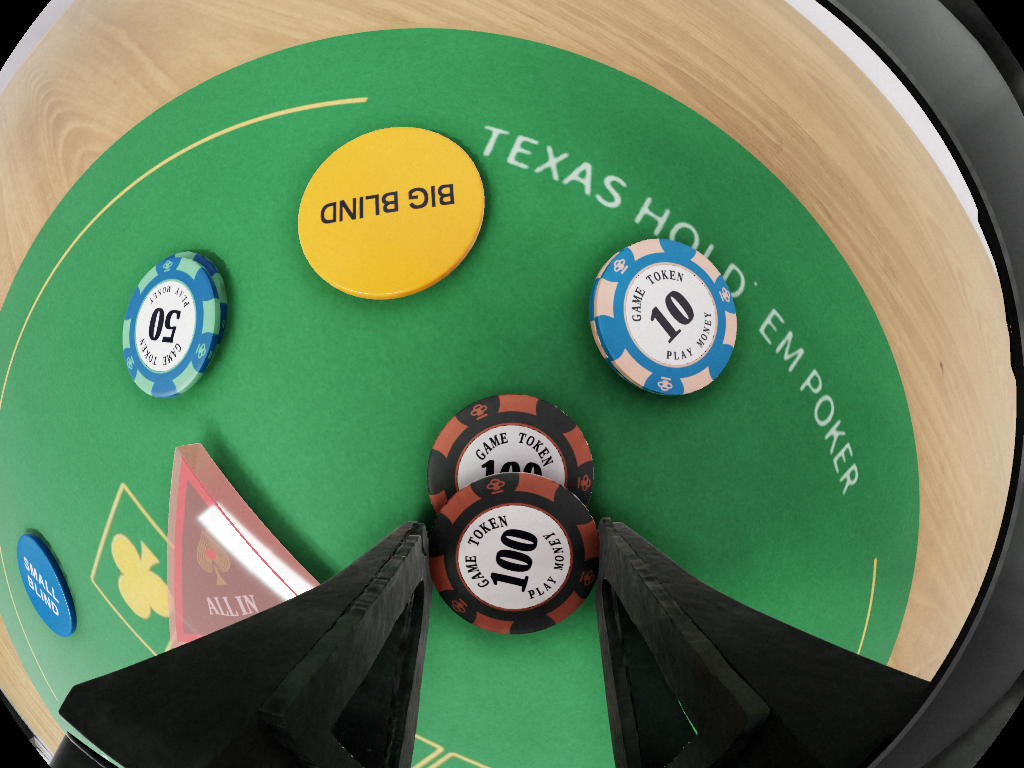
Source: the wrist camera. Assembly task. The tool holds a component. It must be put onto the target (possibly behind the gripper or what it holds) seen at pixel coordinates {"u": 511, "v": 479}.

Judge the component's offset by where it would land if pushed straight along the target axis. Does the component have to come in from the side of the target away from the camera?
Yes

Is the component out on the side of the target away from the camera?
Yes

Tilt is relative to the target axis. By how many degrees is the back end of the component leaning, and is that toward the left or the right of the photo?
3.0°, toward the left.

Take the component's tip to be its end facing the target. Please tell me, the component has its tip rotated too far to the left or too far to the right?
Too far to the right.

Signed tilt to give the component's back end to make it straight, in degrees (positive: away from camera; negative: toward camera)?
+5.9°
